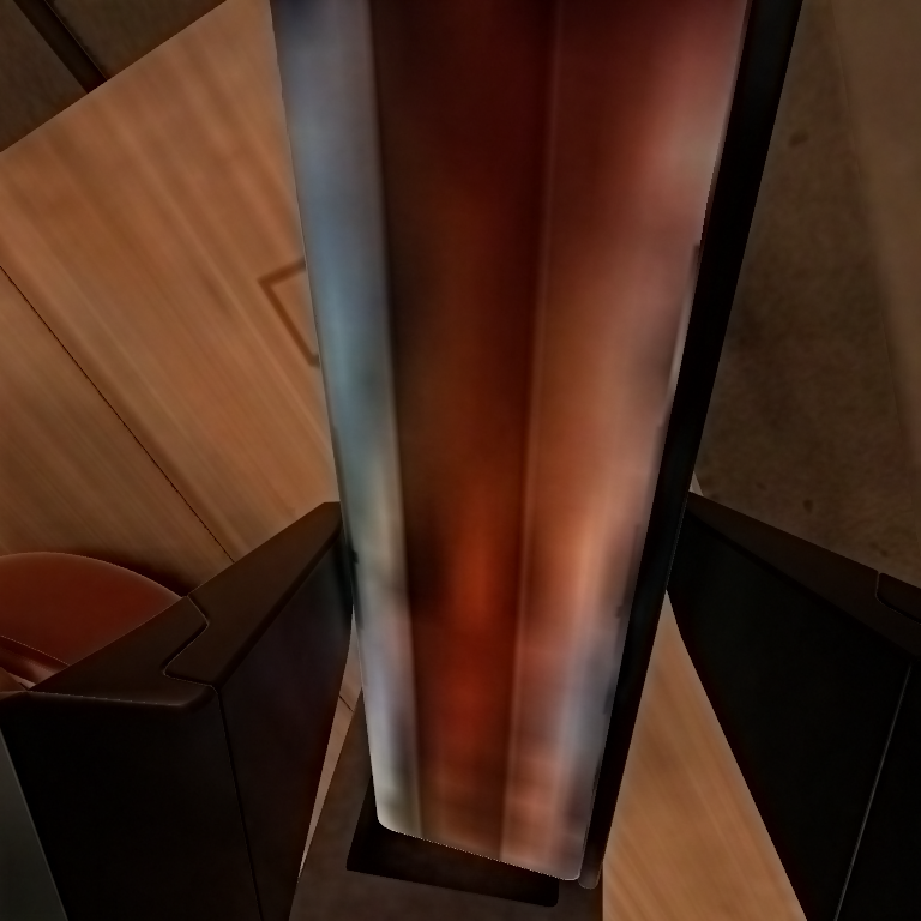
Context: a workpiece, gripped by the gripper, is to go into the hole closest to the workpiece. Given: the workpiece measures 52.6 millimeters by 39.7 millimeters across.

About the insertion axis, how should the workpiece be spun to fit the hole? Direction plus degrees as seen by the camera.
CCW 7°

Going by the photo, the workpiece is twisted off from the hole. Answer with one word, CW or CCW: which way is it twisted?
CW

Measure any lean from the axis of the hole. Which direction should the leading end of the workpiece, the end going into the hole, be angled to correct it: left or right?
left

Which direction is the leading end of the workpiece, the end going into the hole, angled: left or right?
right

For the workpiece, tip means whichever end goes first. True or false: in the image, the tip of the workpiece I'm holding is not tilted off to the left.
True

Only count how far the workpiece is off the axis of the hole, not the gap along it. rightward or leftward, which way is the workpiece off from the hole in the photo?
rightward

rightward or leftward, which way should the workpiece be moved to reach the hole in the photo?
leftward

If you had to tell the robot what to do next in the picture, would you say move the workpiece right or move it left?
I'd say move it left.

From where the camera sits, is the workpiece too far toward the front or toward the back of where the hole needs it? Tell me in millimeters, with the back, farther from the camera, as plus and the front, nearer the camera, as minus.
-6.0 mm
